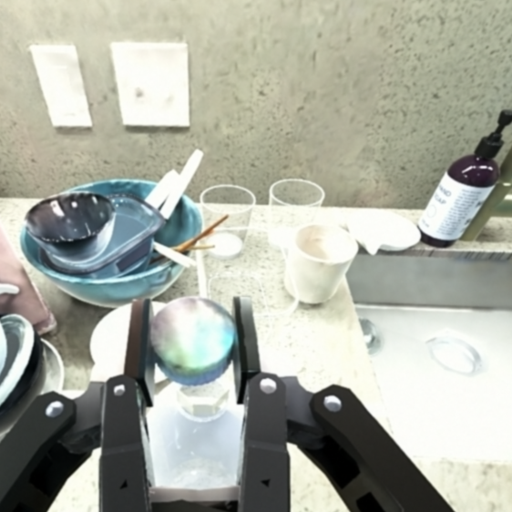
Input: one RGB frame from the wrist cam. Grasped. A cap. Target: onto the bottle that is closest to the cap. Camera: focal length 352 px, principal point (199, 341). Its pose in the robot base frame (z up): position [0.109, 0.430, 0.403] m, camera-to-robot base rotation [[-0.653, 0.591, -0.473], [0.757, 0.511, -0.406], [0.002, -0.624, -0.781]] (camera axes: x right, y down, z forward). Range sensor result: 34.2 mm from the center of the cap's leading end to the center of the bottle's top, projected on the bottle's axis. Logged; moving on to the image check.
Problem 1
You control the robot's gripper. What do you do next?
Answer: Tilt the cap's rear end 9° away from the camera, pivoting on its bottom. Shift the cap 0.40 cm right and 0.62 cm away from the camera. Then slide it straight on.
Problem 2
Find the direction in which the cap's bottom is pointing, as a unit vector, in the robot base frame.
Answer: [-0.11, -0.10, -0.99]
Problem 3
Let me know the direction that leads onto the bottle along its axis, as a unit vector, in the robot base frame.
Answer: [0.00, 0.00, -1.00]
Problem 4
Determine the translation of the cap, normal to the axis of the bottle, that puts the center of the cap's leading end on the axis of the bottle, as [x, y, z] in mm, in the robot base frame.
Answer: [-7.3, -1.1, 0.0]
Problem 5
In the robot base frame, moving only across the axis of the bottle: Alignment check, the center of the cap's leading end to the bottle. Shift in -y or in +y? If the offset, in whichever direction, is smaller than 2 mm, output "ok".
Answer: ok
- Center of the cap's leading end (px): (193, 349)
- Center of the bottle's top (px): (202, 380)
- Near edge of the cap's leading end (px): (193, 386)
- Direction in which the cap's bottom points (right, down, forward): [-0.01, 0.50, 0.87]
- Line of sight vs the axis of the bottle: 32°
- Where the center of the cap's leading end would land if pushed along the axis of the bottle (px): (194, 391)
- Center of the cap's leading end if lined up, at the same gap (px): (202, 337)
